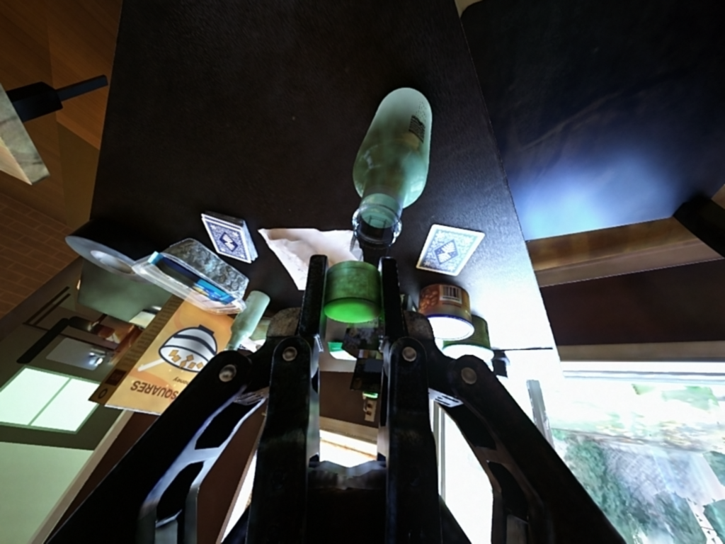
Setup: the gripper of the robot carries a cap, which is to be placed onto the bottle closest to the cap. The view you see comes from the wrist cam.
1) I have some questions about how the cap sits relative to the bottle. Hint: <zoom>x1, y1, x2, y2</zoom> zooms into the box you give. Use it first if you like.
<zoom>280, 230, 420, 370</zoom>
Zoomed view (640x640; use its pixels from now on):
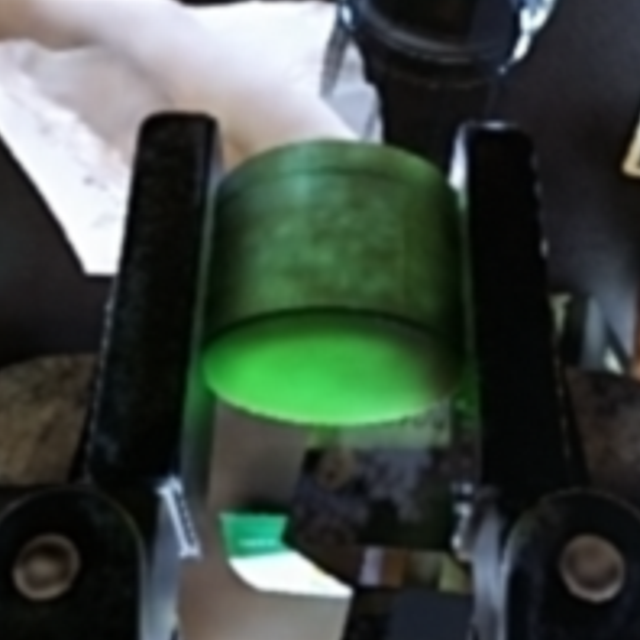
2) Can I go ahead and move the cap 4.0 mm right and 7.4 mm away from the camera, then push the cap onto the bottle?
No. That move goes the wrong way. Swing the cap's rear end 12 deg left, pivoting on its leading end. Shift the cap 4.0 mm right and 7.4 mm towards the camera. Then guide it straight on.
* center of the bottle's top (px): (411, 95)
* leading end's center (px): (338, 213)
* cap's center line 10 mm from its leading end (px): (335, 300)
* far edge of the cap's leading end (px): (323, 275)
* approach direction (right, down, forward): [0.21, -0.78, 0.59]
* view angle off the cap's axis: 57 deg
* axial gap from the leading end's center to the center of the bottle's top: 11.6 mm
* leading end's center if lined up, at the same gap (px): (388, 183)
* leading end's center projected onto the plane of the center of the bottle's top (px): (362, 128)
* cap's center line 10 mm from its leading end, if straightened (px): (314, 296)
